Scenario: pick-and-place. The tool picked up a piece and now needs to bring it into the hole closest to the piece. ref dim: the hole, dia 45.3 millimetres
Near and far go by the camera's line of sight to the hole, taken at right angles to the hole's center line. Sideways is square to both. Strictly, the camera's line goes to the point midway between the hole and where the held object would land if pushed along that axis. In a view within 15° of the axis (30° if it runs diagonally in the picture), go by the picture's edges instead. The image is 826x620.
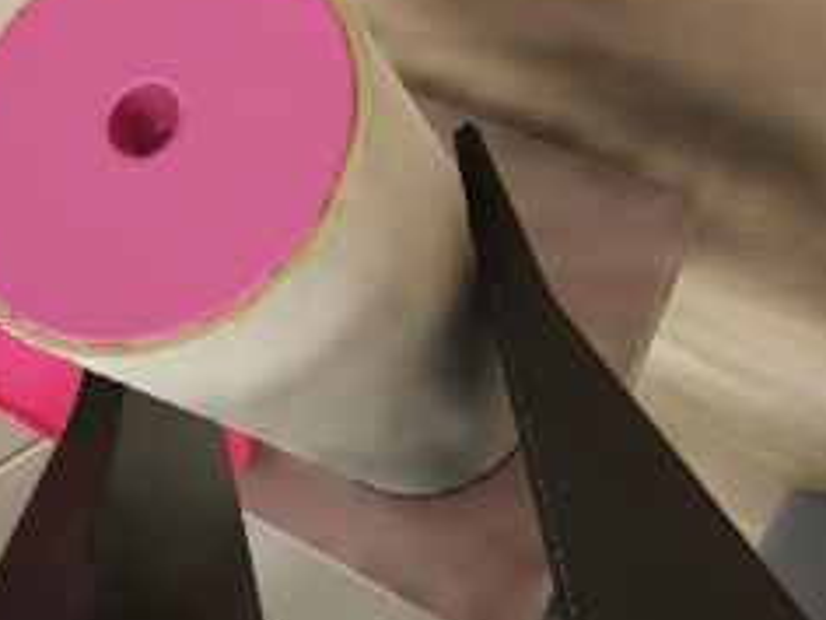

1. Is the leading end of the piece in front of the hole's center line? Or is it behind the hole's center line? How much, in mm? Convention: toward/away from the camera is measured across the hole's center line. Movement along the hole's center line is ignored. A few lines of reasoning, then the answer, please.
Leading end at (419, 352), hole at (419, 364)
Gap along the axis ≈ 24.2 mm
Pushed straight in, it lands at (439, 386)
Its miss has a component of 28.7 px toward the viewer
Scale that way ≈ 5.57 px/mm
Offset = 28.7 / 5.57 = 5.2 mm
=> In front, 5.2 mm

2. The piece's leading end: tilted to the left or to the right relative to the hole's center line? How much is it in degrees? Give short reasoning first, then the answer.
Leading end at (419, 352)
50 mm back along its center line: (319, 268)
If it were straight, that would be at (361, 254)
The difference has a component of 42.7 px to the left
At about 8.01 px/mm, that's 42.7 / 8.01 = 5.3 mm
Its tail end leans asin(5.3 / 50) = 6° that way, so its leading end points to the right
=> Right, 6 deg

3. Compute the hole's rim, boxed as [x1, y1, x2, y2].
[297, 244, 544, 498]

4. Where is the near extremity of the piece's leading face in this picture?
(491, 471)

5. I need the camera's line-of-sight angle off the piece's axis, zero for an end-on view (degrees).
19 deg

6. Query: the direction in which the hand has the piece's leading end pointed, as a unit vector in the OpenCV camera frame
[0.27, 0.46, 0.85]
